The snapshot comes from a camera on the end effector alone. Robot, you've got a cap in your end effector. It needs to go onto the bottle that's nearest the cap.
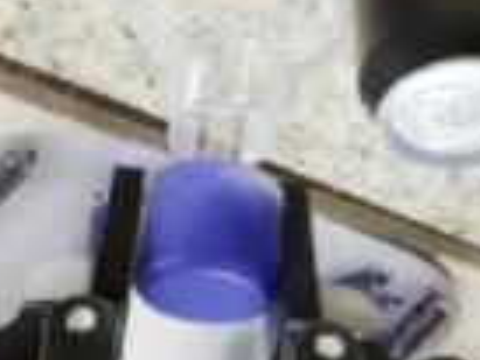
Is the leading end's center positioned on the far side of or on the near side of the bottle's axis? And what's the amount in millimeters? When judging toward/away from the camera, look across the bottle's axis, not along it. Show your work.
Leading end at [214, 195], bottle at [220, 138]
Gap along the axis ≈ 16.6 mm
Pushed straight on, it lands at [219, 137]
Its miss has a component of 1.7 px to the near side
Scale that way ≈ 2.71 px/mm
Offset = 1.7 / 2.71 = 0.6 mm
Answer: near side, 0.6 mm
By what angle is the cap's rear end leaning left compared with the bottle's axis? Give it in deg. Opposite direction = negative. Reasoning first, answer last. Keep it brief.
Leading end at [214, 195]
20 mm back along its center line: [206, 283]
If it were straight, that would be at [207, 279]
The difference has a component of 0.4 px left
At about 4.97 px/mm, that's 0.4 / 4.97 = 0.1 mm
Its rear end leans asin(0.1 / 20) = 0° that way
Answer: 0
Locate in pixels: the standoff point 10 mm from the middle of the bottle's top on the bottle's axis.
[217, 173]
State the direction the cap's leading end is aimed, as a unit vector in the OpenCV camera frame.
[0.08, -0.72, 0.69]
